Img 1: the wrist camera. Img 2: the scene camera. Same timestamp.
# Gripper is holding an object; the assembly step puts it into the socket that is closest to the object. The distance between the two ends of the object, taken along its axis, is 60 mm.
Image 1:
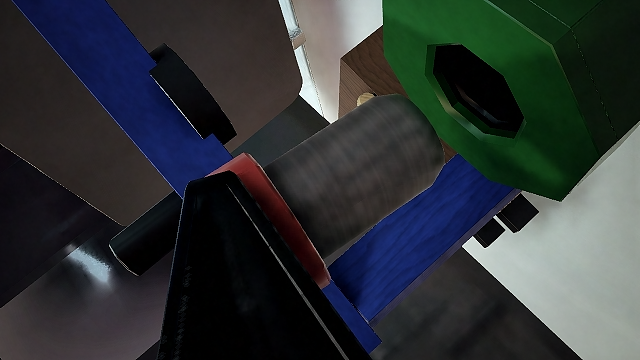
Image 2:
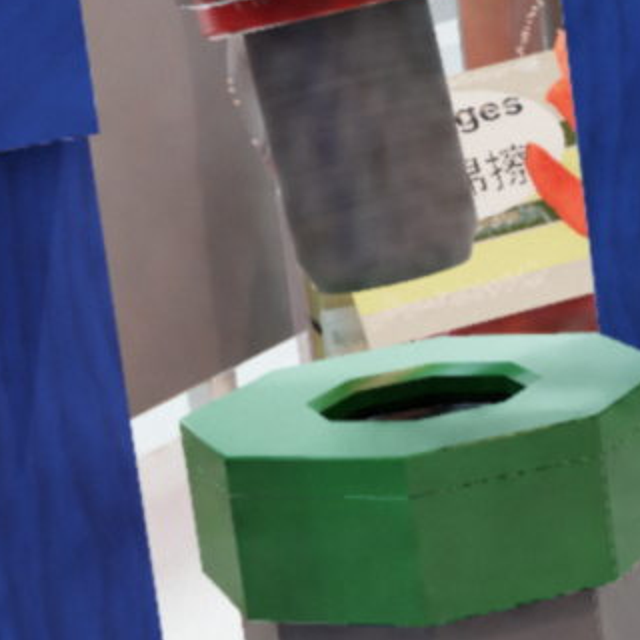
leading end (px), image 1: [417, 131]
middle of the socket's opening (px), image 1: [471, 96]
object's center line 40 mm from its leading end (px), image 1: [275, 225]
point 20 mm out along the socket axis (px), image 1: [410, 147]
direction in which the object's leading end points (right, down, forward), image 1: [0.83, -0.55, 0.13]
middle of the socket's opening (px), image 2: [422, 392]
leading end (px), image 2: [395, 275]
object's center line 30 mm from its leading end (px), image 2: [344, 56]
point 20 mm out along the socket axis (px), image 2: [403, 247]
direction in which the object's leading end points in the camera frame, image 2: [0.22, 0.97, 0.11]
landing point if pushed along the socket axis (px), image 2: [410, 392]
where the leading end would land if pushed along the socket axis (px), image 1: [465, 90]

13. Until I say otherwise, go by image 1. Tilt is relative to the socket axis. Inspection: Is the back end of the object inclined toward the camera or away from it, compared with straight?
The back end is inclined 1.8° away from the camera.

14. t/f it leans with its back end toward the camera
false

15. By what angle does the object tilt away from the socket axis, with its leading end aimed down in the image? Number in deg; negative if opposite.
+6.6

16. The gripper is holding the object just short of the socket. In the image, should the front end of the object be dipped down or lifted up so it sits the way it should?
up

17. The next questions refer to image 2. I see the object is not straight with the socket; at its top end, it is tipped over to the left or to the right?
It is tipped to the left.

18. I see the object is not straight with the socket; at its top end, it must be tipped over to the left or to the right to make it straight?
It must be tipped to the right.
